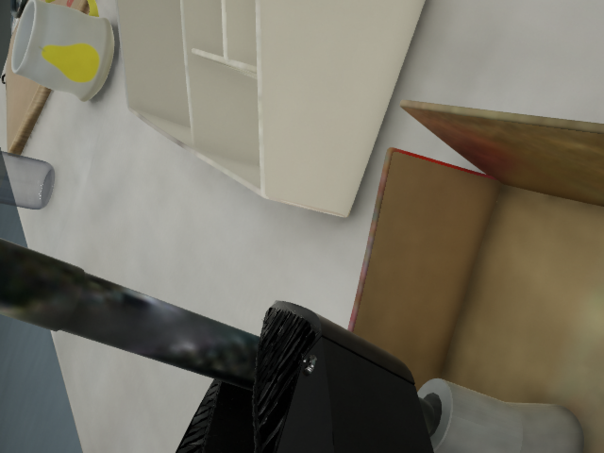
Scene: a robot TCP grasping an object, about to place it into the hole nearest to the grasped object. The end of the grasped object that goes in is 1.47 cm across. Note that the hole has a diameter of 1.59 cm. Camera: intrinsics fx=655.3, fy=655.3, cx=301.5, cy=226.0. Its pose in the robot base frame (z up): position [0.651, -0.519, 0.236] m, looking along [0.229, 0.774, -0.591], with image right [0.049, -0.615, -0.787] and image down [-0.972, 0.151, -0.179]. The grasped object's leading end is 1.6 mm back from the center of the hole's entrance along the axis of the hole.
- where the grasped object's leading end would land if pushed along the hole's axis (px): (426, 422)
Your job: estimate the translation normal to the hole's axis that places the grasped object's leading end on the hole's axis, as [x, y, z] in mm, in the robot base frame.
[1.9, -0.2, -0.5]
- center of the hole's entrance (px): (427, 416)
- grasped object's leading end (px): (422, 420)
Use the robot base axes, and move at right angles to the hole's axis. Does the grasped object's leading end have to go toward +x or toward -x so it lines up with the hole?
+x
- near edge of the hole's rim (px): (440, 420)
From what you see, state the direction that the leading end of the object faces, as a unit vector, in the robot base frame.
[-0.22, -0.04, -0.97]
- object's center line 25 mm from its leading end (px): (366, 401)
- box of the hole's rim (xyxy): [414, 392, 441, 440]
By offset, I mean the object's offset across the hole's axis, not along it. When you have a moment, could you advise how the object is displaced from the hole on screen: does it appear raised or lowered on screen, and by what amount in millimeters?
Lowered, 2 mm
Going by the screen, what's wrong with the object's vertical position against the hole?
It's low
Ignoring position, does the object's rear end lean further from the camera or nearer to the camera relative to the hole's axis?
nearer
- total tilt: 15°
